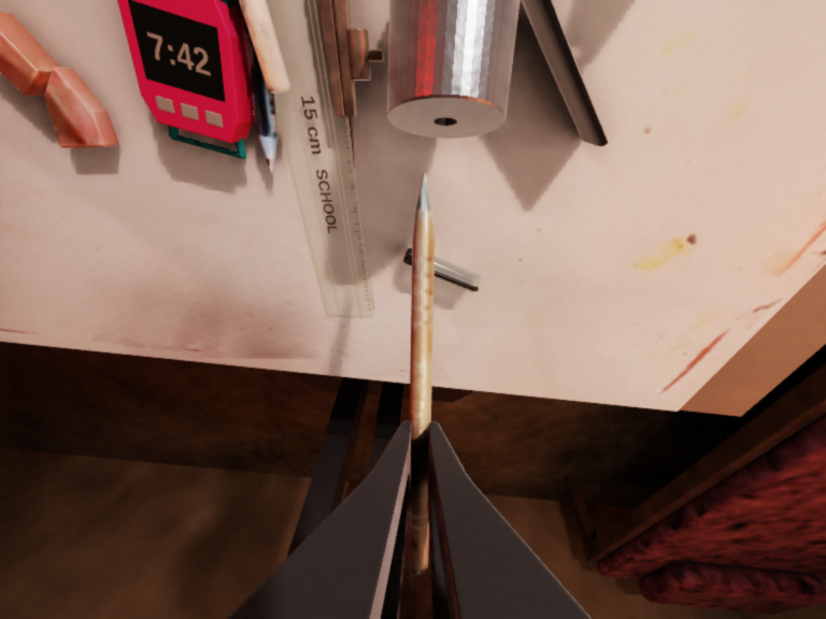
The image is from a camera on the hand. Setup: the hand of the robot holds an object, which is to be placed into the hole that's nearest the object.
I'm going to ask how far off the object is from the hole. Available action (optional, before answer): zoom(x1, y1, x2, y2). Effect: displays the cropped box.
zoom(310, 20, 520, 230)
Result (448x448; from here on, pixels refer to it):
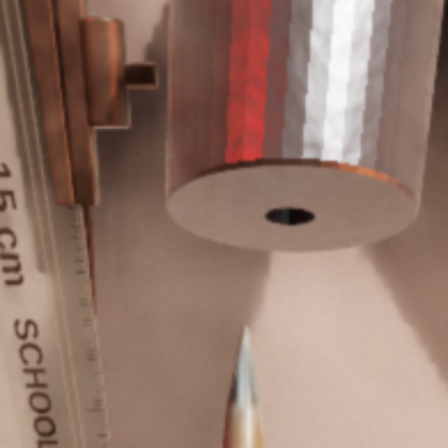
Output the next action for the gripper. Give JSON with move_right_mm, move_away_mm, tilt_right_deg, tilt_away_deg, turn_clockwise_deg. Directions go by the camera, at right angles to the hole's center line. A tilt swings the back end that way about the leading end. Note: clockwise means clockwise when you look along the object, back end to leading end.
{"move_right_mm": 5.5, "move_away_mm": 0.5, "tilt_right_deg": -2, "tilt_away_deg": 12, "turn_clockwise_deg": 0}
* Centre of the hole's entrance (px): [289, 216]
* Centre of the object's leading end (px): [245, 327]
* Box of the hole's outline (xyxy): [265, 207, 314, 224]
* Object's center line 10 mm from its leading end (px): [244, 395]
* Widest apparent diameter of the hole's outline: 50 px
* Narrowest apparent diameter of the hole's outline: 17 px
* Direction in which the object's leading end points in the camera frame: [0.02, -1.00, -0.07]
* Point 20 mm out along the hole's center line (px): [279, 364]
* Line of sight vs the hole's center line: 73 degrees
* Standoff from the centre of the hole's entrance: 15 mm
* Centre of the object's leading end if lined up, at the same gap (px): [281, 329]
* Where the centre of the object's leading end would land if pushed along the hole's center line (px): [251, 214]
